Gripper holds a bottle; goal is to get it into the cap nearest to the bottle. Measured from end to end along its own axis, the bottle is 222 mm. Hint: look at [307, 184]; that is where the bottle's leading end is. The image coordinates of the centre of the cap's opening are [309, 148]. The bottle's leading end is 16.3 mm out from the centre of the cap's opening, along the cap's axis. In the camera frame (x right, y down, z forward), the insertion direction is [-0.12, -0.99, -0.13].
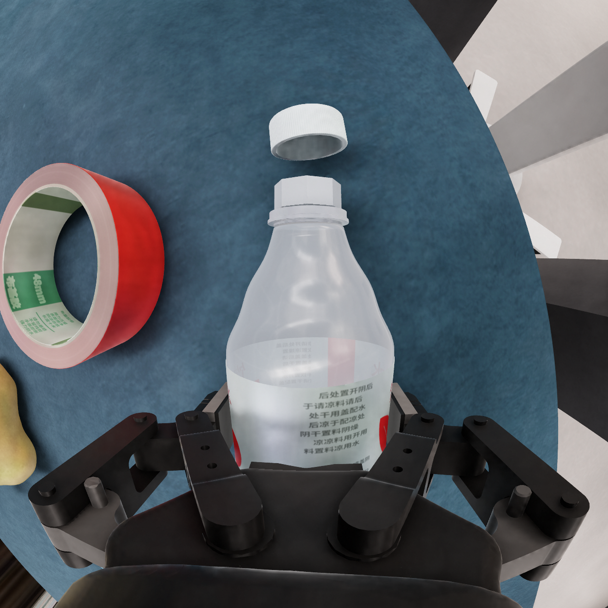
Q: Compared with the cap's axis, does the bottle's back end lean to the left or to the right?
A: left
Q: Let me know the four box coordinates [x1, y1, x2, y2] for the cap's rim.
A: [275, 135, 342, 159]
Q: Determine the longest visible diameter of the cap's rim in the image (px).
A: 67 px
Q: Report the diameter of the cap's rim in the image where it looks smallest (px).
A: 23 px
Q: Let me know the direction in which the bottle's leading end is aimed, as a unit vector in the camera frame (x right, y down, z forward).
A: [-0.01, -0.99, -0.12]
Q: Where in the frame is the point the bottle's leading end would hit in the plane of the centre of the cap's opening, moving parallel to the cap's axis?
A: [302, 147]
